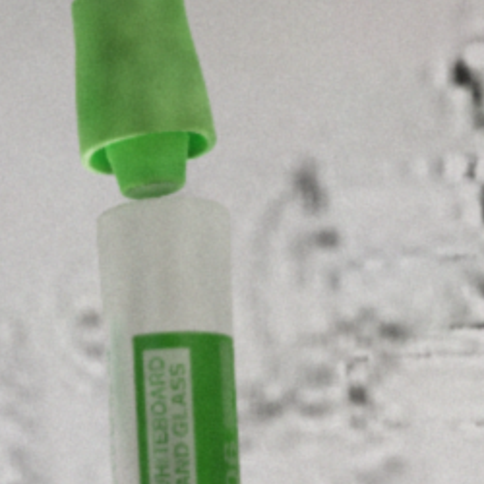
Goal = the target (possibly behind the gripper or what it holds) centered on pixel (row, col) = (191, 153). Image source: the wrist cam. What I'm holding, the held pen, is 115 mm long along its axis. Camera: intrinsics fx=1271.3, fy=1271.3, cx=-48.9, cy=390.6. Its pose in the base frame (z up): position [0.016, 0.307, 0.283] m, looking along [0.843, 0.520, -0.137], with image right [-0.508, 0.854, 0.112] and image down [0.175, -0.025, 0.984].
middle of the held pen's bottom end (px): [162, 214]
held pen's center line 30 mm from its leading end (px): [172, 428]
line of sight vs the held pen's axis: 74 deg
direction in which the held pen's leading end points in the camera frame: [-0.02, -0.99, 0.15]
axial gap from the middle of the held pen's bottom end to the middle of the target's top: 2.8 mm
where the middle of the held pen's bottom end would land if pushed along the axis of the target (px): [159, 195]
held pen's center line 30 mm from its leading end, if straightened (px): [191, 428]
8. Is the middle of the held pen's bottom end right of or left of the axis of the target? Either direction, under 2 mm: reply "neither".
neither
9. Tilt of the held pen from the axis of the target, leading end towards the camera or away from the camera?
away
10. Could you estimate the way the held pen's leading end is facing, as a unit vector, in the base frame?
[-0.03, 0.08, -1.00]
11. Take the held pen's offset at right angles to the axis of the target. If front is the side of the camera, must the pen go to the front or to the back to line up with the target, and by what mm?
To the front, 2.7 mm.
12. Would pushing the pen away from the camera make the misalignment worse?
Yes
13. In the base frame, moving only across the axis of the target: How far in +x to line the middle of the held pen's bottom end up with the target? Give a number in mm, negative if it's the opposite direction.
-1.5
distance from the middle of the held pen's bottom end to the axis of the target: 2.8 mm
